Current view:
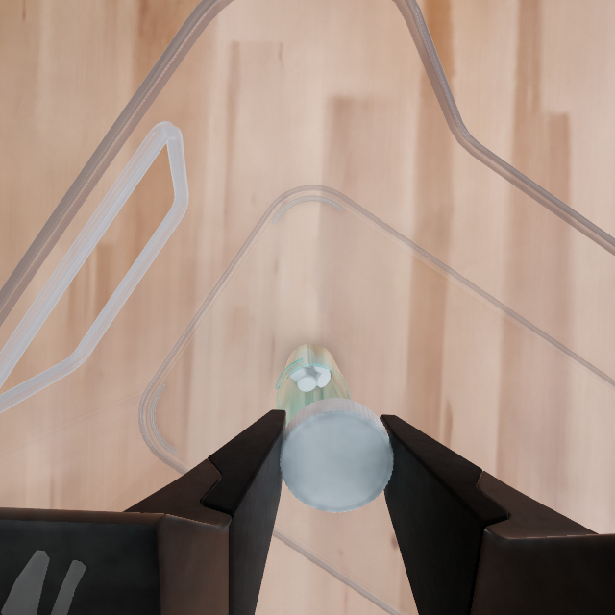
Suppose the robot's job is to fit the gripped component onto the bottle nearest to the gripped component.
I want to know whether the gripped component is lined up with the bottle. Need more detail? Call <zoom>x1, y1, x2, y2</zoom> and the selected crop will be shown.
<zoom>210, 340, 450, 580</zoom>
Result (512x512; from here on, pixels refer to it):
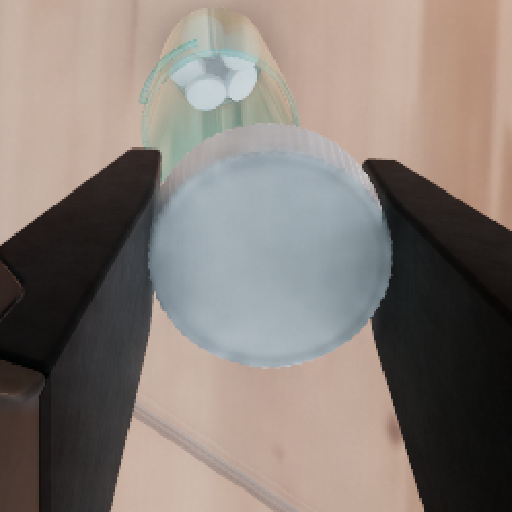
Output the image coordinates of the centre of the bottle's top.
[220, 129]
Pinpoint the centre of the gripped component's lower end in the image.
[266, 228]
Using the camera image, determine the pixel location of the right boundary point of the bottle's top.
[300, 117]
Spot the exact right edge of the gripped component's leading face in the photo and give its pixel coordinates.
[381, 214]
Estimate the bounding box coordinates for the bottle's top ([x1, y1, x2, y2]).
[140, 49, 300, 208]
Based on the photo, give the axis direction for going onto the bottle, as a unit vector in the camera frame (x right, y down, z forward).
[0.00, -0.01, 1.00]
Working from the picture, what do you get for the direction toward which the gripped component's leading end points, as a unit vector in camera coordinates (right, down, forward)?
[0.01, -0.20, 0.98]
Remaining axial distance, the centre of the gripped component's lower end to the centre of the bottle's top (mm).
Can't tell exactly when looking along the axis: roughly 19 to 32 mm. A side view would help.
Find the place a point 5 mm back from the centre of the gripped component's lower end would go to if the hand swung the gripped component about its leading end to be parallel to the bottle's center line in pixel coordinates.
[270, 246]
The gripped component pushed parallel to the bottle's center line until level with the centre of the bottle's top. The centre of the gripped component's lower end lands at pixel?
[254, 166]
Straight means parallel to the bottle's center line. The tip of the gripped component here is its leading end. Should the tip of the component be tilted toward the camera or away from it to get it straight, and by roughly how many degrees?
Away from the camera, 10°
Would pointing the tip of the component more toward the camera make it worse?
Yes
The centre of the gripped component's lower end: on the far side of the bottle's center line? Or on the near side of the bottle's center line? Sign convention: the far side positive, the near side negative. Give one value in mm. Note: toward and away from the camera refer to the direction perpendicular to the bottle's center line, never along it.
6.1
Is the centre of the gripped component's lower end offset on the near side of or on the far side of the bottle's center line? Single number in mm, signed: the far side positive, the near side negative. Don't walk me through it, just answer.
6.1
